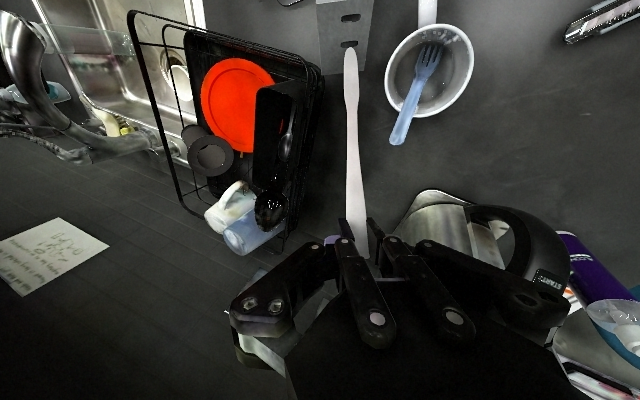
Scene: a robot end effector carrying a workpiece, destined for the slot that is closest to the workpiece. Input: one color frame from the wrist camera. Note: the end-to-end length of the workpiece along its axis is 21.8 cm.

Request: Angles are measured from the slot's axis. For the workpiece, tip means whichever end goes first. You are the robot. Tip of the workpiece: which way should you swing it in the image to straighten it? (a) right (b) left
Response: b

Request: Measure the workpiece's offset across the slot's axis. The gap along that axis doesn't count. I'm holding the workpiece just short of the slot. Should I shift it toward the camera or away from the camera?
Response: I should shift it away from the camera.

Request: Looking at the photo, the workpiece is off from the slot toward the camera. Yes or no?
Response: Yes
